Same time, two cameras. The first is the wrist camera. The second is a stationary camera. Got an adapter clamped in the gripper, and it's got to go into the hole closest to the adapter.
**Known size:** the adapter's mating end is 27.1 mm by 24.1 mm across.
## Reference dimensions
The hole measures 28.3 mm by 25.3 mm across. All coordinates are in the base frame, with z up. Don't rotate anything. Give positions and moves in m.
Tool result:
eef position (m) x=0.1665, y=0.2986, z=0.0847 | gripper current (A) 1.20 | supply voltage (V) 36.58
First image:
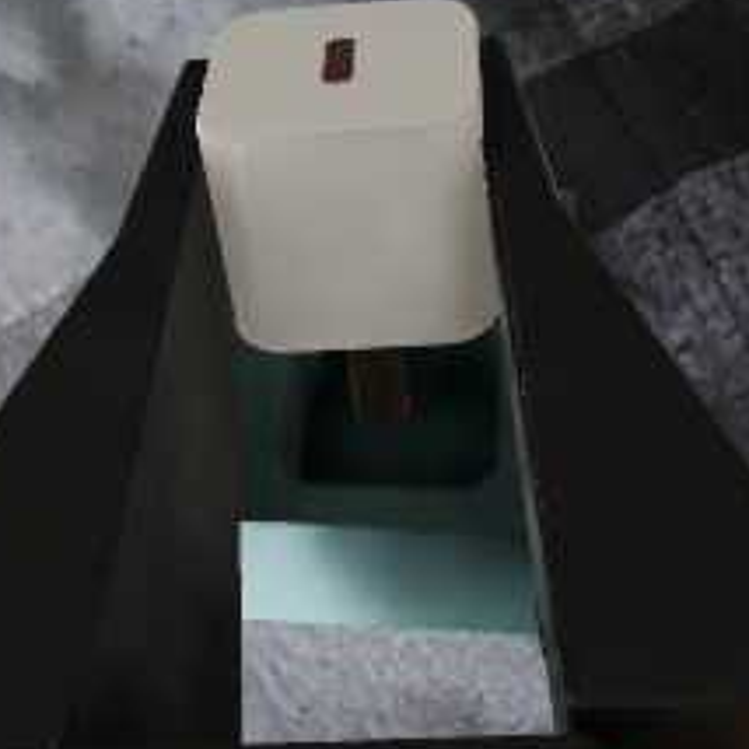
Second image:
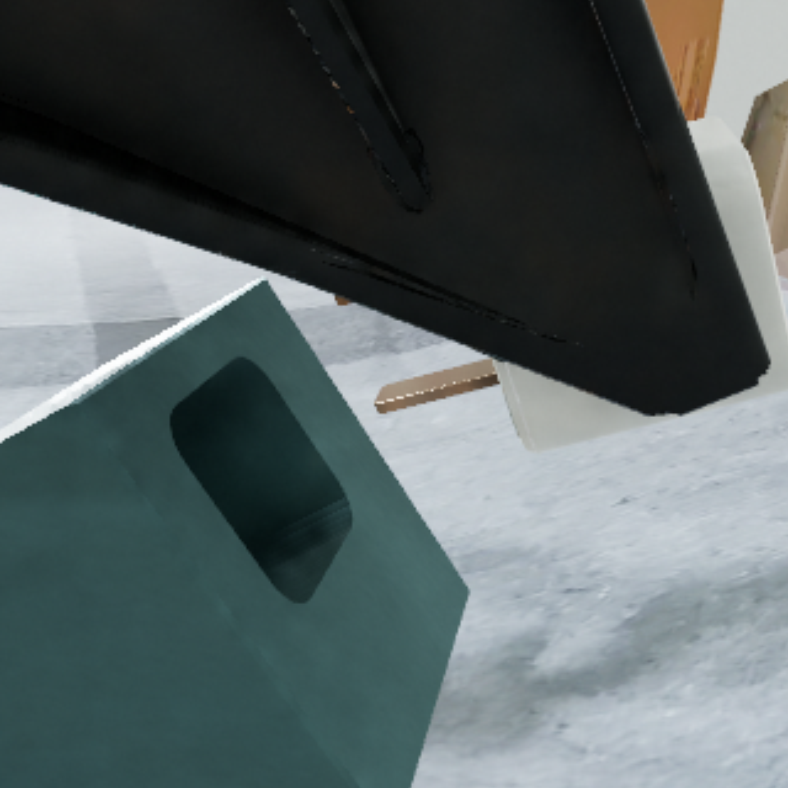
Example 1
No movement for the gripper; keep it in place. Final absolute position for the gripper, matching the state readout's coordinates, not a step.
x=0.1665, y=0.2986, z=0.0847
